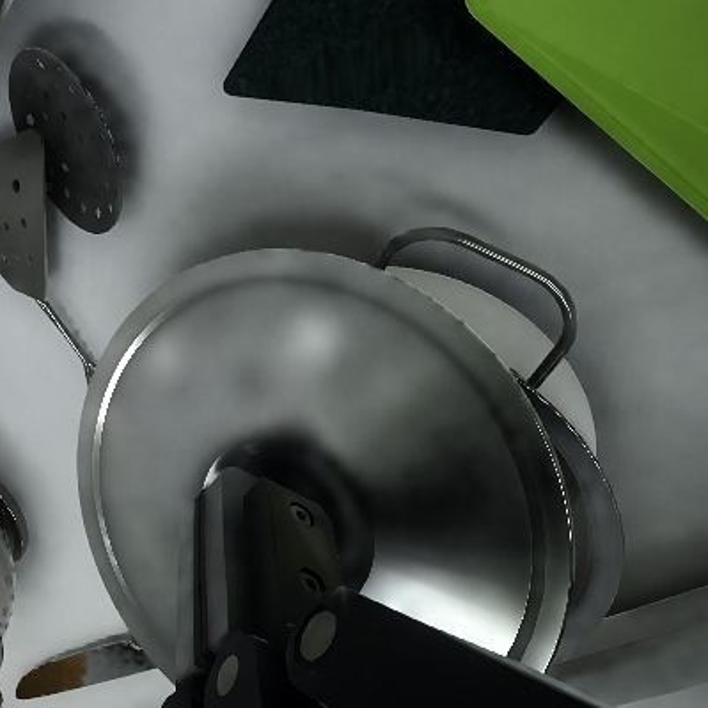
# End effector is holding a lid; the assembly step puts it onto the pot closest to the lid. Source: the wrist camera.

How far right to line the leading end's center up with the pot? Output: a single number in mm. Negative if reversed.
13.2
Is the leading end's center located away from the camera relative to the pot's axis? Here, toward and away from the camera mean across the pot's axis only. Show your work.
Leading end at (286, 514), pot at (358, 520)
Gap along the axis ≈ 17.9 mm
Pushed straight on, it lands at (316, 457)
Its miss has a component of 38.9 px toward the camera
Scale that way ≈ 3.43 px/mm
Offset = 38.9 / 3.43 = 11.3 mm
Answer: No
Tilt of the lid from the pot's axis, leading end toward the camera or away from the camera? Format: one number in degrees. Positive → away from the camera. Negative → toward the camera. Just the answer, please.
17
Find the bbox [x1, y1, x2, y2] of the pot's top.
[148, 311, 624, 686]
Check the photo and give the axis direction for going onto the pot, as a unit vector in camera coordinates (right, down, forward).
[0.41, -0.51, 0.75]
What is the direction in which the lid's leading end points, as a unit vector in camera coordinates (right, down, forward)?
[0.52, -0.16, 0.84]
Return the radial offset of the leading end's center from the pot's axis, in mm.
17.4 mm
